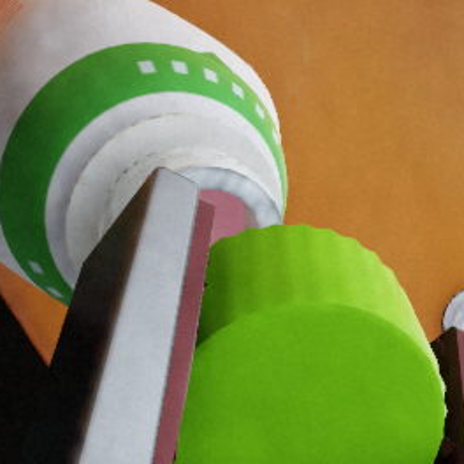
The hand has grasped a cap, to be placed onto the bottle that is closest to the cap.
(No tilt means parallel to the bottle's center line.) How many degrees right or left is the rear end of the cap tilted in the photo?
11° left.

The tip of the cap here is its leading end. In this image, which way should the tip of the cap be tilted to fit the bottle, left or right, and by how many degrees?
Left, 11 degrees

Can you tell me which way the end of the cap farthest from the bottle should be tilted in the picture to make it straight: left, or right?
Right

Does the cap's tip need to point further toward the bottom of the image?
Yes

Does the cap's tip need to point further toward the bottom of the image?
Yes

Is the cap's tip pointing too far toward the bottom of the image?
No

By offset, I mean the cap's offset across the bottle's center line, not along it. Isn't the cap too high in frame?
No
